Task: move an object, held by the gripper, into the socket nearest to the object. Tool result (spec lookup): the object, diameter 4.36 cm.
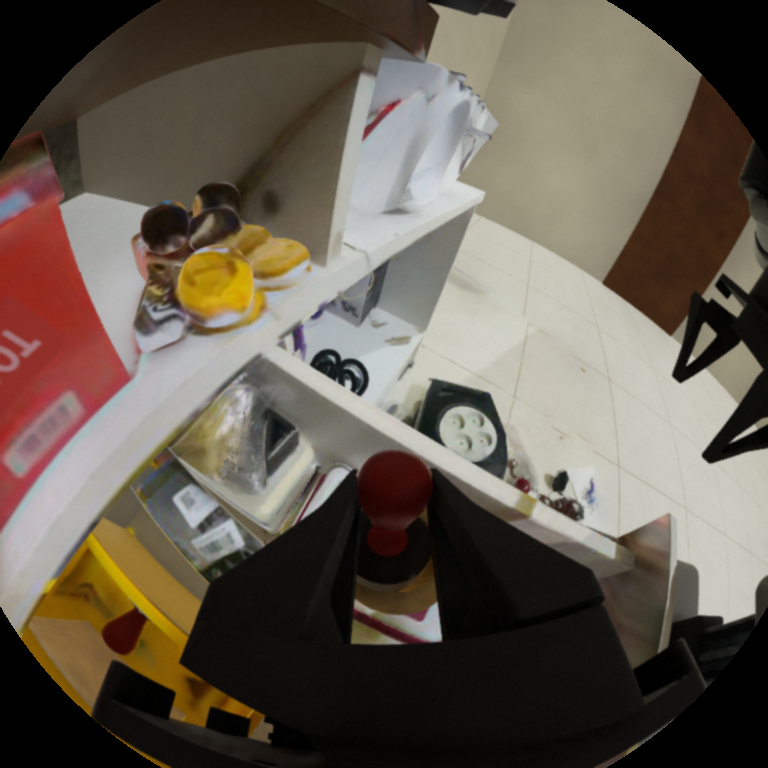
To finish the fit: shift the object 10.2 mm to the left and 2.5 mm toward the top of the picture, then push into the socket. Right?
Not yet. That move goes the wrong way. Tilt the object's back end 9° to the right and 14° toward the bottom of the picture, pivoting on its leading end. Shift the object 10.2 mm to the right and 2.5 mm toward the top of the picture. Then push it straight in.

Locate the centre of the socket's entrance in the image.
(400, 550)

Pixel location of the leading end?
(385, 552)

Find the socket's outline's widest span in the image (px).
84

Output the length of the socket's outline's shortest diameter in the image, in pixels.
80

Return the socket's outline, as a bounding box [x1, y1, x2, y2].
[357, 511, 440, 591]

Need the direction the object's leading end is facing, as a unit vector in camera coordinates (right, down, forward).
[-0.05, 0.82, 0.58]

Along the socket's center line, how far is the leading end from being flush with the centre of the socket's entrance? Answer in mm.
8.9 mm

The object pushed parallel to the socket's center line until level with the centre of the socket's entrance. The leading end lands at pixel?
(382, 554)

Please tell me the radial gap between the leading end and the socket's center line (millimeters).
10.5

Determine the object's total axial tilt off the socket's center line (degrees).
17
